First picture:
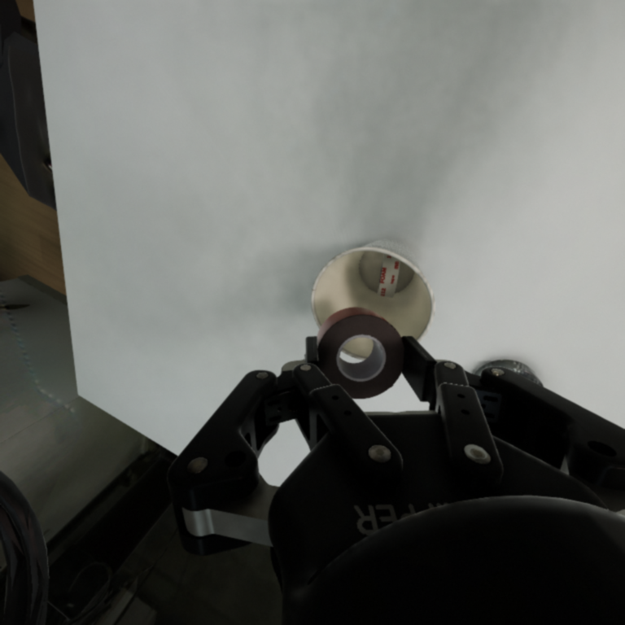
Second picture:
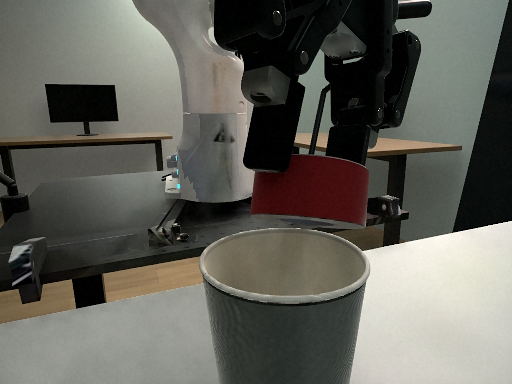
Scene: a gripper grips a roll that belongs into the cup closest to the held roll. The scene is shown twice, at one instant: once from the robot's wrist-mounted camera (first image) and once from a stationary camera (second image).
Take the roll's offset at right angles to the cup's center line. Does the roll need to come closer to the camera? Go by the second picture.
No.
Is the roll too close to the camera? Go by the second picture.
Yes.
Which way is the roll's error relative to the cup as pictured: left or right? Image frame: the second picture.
Right
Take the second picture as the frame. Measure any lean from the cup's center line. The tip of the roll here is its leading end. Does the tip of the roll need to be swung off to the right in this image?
Yes.
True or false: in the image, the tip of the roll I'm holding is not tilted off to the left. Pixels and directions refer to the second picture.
False
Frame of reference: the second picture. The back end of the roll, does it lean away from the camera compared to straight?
Yes
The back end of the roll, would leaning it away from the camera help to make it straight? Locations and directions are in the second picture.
No
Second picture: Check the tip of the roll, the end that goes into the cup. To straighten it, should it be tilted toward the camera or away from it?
Away from it
